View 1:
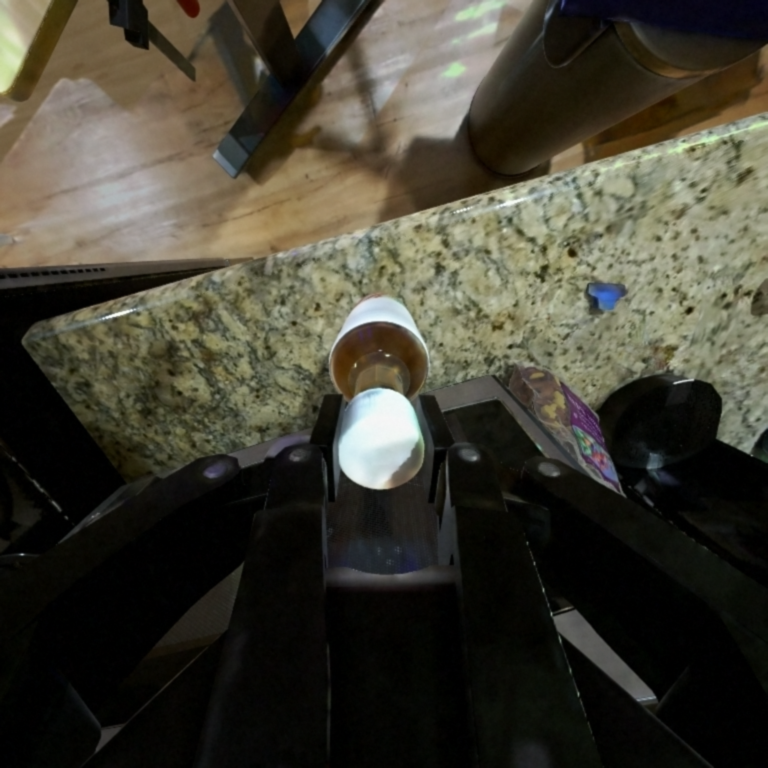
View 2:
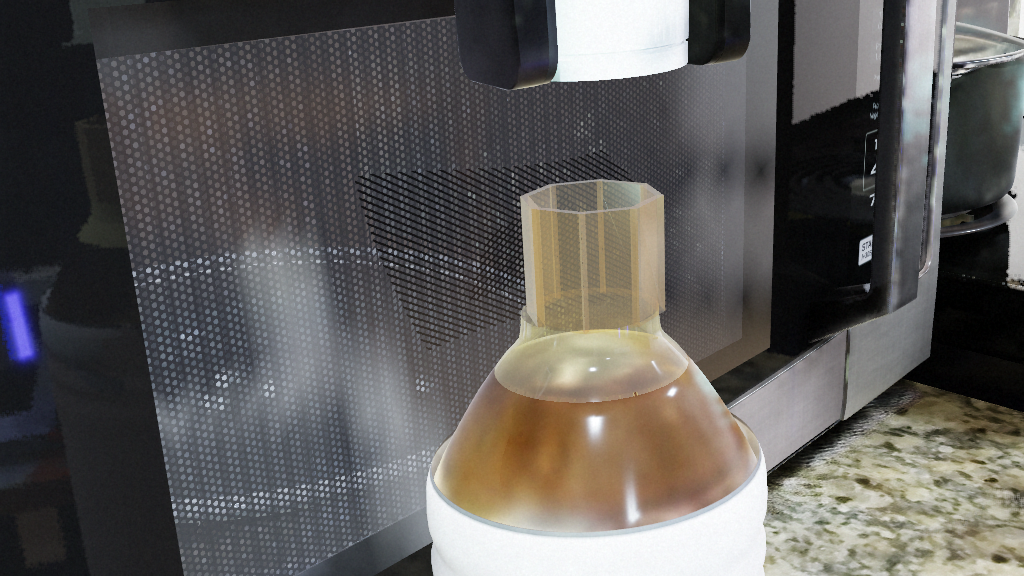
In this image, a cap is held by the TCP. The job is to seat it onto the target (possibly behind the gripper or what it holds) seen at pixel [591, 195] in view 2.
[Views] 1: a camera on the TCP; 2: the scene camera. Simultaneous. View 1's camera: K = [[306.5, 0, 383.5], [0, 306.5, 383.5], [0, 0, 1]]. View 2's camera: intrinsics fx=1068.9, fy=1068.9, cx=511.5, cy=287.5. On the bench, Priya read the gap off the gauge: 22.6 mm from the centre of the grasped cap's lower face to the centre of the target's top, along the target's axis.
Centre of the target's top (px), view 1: (378, 404)
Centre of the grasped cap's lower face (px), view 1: (379, 422)
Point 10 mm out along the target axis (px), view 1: (378, 414)
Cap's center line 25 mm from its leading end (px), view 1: (380, 459)
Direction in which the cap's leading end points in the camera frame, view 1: [-0.03, -0.39, 0.92]
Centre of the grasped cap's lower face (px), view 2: (595, 67)
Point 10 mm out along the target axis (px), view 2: (589, 139)
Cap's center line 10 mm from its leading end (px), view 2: (592, 5)
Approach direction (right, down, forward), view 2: [0.06, 0.95, 0.32]
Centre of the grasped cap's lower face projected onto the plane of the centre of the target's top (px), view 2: (599, 199)
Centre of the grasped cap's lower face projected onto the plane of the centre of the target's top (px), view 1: (379, 397)

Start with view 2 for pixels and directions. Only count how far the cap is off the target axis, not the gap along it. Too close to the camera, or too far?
Too close.

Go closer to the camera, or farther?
Farther.

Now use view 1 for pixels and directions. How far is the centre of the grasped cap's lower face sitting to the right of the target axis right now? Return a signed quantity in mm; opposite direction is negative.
0

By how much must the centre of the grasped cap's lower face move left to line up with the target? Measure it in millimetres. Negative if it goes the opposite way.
0
